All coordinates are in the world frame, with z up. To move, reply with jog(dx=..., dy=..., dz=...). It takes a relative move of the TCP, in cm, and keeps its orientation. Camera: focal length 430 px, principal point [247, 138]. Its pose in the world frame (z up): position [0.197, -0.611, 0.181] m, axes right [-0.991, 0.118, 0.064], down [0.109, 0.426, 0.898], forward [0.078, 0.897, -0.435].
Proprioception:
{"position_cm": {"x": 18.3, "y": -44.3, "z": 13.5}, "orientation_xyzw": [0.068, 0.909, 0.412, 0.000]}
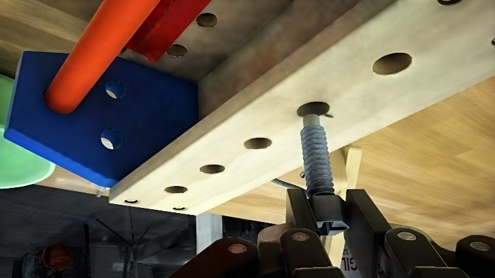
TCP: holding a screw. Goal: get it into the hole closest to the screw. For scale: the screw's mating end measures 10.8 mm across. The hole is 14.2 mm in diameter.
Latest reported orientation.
[0.068, 0.909, 0.412, 0.000]
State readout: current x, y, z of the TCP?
{"x": 18.3, "y": -44.3, "z": 13.5}
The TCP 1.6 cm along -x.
jog(dx=-1.6, dy=0.0, dz=0.0)
